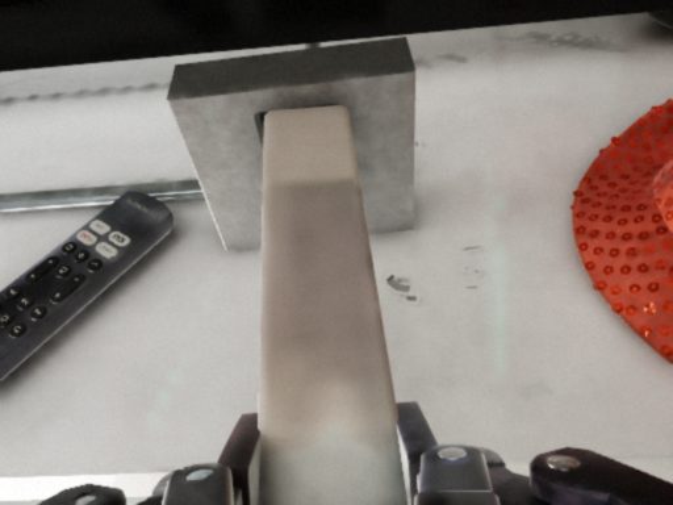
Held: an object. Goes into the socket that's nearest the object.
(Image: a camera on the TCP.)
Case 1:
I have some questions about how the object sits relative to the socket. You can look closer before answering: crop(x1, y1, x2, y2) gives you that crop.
crop(180, 20, 570, 410)
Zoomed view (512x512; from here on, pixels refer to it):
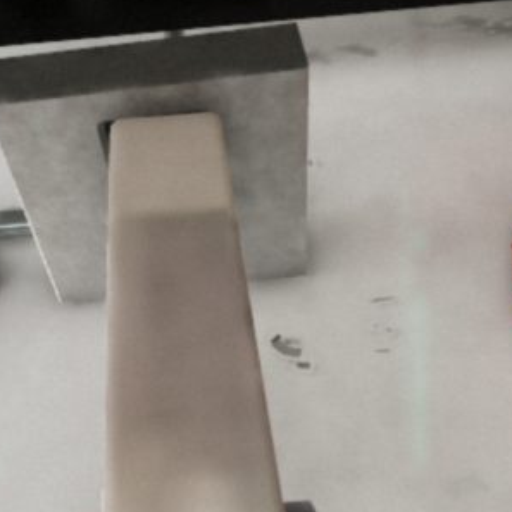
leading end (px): x=168, y=148
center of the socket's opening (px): x=159, y=151
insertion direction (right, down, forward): [-0.06, -0.76, 0.65]
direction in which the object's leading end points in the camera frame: [-0.07, -0.74, 0.67]
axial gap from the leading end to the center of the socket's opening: 4.0 mm
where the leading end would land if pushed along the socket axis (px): x=168, y=140
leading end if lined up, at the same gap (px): x=159, y=159
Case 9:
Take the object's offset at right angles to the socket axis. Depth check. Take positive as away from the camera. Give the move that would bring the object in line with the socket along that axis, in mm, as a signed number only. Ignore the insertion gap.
+4.3
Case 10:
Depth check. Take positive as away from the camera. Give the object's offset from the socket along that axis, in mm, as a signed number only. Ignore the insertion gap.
-4.3
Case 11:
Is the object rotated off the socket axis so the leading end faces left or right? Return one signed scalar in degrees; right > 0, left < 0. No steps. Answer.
0
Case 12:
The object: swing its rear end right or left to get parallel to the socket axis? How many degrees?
0 degrees
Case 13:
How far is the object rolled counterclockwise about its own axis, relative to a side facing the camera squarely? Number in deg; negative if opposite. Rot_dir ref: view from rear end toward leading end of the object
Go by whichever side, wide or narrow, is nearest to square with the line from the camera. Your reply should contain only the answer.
+3
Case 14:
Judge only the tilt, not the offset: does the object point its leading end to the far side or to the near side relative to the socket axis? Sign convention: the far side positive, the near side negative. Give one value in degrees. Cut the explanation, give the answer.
+1
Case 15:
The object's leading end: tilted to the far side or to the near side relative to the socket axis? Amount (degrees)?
far side, 1 degree
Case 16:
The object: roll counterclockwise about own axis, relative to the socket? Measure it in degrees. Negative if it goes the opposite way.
-3
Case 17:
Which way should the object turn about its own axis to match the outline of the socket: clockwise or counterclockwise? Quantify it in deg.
counterclockwise, 3 degrees
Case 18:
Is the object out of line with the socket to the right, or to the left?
right
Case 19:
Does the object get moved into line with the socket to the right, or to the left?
left
